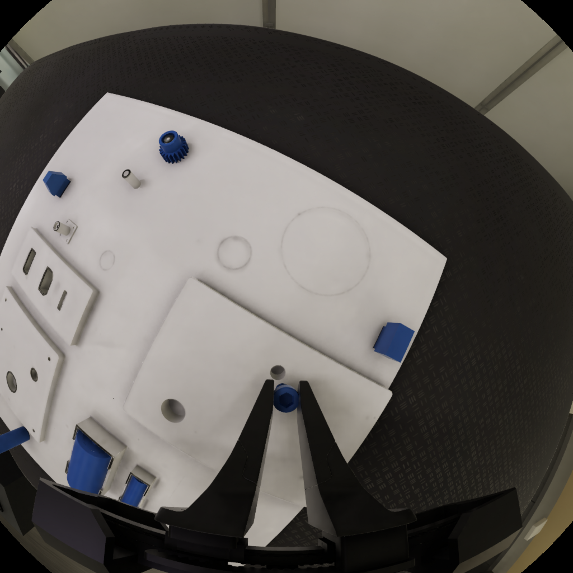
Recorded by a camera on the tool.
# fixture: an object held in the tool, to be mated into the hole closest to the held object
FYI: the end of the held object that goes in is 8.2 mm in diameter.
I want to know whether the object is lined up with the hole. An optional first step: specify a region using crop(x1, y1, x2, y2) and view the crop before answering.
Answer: crop(220, 340, 320, 440)
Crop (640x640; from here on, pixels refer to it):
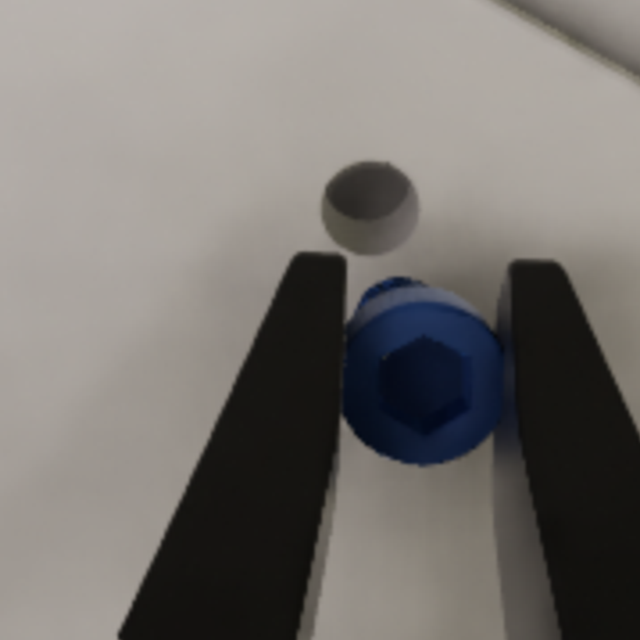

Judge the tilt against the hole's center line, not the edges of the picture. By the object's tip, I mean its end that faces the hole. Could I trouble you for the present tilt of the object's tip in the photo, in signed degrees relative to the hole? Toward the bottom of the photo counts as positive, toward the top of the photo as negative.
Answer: +7°

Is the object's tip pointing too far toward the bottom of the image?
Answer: Yes

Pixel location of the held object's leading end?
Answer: [399, 320]

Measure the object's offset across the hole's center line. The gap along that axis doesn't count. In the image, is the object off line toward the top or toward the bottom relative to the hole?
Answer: Toward the bottom

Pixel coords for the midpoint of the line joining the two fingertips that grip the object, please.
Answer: [413, 283]

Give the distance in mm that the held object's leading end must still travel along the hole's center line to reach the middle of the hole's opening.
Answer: Can't tell exactly when looking along the axis: roughly 1 to 17 mm. A side view would help.

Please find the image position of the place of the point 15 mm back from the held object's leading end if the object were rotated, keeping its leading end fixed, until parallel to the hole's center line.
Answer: [408, 372]

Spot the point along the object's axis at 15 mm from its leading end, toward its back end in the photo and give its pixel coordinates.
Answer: [411, 352]

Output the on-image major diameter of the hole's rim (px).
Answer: 97 px

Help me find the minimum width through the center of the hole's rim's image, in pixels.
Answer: 93 px

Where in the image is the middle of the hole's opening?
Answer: [370, 208]

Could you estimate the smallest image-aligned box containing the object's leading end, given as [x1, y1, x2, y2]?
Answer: [353, 275, 444, 364]

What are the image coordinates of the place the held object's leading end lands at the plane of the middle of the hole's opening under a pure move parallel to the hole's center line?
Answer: [396, 302]

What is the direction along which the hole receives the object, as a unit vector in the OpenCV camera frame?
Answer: [-0.06, 0.11, 0.99]

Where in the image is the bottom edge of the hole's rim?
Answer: [370, 255]

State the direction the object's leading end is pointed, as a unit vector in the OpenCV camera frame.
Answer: [-0.08, 0.23, 0.97]

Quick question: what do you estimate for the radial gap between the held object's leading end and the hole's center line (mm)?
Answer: 9 mm
